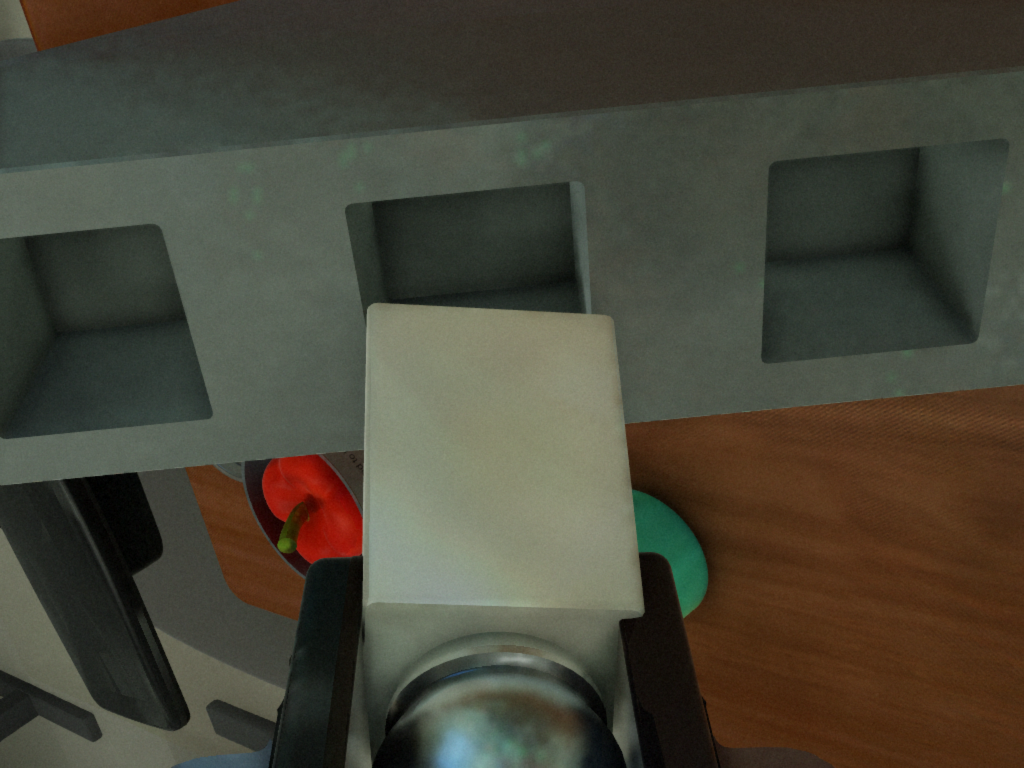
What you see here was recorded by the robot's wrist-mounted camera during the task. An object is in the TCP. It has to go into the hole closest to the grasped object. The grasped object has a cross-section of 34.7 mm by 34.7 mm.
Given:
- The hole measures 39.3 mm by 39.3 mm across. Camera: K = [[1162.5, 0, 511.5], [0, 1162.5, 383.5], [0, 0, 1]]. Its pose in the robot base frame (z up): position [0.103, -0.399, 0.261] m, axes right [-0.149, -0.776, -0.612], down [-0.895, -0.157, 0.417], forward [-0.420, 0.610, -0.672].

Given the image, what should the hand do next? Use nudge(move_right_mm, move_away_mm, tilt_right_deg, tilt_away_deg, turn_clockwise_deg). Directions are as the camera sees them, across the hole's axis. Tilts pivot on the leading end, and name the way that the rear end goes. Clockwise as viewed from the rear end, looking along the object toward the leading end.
nudge(-0.2, -0.2, 0, 1, -10)
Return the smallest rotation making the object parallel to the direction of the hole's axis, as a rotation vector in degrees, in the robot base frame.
[0, 0, 0]
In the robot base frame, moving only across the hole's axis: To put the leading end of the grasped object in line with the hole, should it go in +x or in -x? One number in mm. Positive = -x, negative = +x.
0
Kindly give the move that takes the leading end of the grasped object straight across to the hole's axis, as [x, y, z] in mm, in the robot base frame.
[0.2, 0.1, 0.2]
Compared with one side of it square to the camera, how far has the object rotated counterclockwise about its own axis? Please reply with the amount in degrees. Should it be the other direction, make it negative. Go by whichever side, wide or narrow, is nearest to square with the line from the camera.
-6
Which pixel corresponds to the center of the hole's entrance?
(476, 297)
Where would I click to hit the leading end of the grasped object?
(483, 408)
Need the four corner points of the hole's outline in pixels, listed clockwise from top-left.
(343, 204), (584, 180), (595, 380), (379, 402)
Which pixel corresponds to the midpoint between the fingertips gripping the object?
(490, 616)
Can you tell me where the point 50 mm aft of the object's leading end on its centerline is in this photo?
(493, 659)
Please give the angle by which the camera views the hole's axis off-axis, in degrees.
29°
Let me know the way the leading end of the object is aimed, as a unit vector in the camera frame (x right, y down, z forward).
[-0.04, -0.54, 0.84]
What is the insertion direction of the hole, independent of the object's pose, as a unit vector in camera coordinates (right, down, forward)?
[-0.05, -0.55, 0.83]
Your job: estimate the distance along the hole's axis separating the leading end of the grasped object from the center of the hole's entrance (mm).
33 mm
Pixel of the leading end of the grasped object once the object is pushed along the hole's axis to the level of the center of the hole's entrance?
(477, 298)
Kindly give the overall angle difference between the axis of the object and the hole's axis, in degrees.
1°
